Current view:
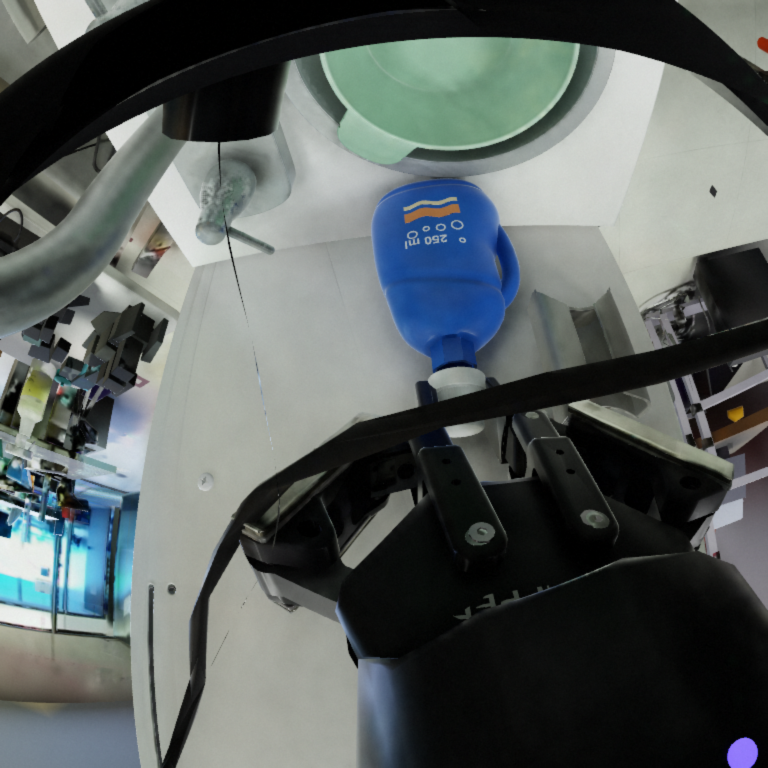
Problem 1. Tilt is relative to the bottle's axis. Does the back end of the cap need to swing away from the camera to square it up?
No
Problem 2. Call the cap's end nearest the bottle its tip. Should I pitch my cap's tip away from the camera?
Yes.
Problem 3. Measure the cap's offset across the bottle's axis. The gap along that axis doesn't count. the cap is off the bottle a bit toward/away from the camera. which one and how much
away, 4 mm
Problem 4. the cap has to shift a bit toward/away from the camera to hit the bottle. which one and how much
toward, 4 mm
